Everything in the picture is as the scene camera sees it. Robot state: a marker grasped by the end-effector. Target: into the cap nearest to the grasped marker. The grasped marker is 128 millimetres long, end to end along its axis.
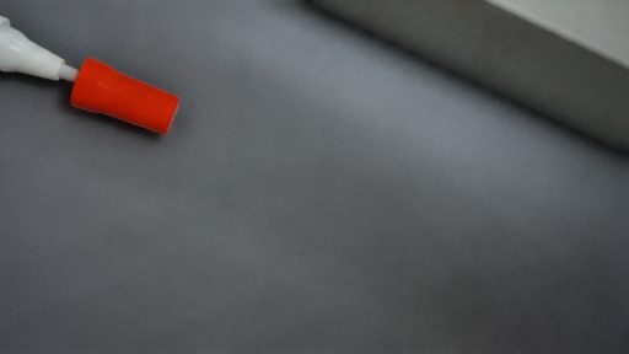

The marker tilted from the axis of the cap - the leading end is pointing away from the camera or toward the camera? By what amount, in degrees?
0°
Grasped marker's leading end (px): [78, 77]
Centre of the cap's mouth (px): [80, 81]
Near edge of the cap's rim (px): [76, 79]
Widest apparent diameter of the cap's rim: 46 px
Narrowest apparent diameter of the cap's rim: 9 px
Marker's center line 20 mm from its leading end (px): [9, 50]
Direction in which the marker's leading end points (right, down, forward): [0.93, 0.36, 0.06]
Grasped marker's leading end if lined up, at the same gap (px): [78, 80]
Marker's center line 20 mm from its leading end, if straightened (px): [9, 50]
